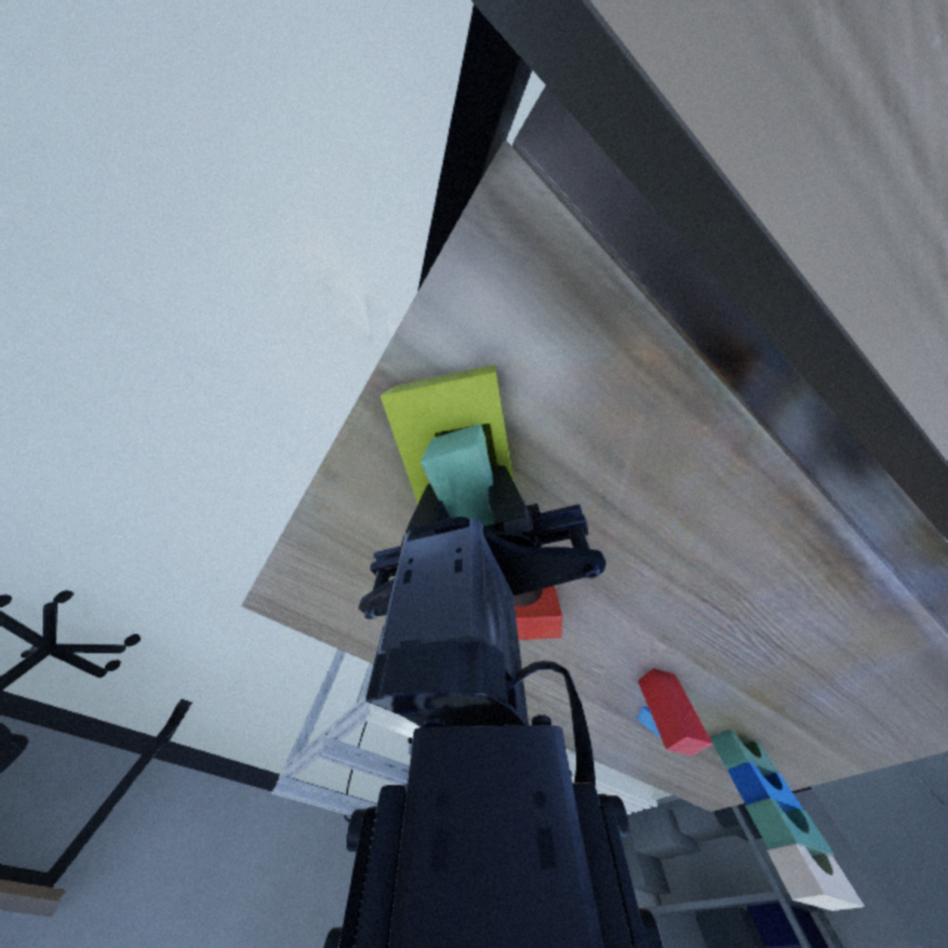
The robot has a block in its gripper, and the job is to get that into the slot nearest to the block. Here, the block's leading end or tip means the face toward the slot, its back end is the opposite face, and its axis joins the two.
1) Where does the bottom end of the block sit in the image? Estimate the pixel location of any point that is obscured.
[473, 477]
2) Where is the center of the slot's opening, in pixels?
[473, 478]
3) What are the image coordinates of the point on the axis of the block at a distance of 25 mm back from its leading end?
[471, 500]
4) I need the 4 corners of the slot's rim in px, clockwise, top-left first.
[433, 432], [489, 422], [507, 517], [459, 523]
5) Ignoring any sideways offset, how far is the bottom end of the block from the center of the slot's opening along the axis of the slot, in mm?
3 mm
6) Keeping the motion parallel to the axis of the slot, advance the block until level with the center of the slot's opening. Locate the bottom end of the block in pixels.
[474, 475]
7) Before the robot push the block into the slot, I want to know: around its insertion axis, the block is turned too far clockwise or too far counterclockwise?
Too far counterclockwise
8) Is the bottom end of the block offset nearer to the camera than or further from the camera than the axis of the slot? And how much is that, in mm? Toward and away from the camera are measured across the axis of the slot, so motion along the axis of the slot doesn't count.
nearer, 2 mm
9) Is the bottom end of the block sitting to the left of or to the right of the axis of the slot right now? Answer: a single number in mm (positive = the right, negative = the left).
0
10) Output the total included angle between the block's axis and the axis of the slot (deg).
2°
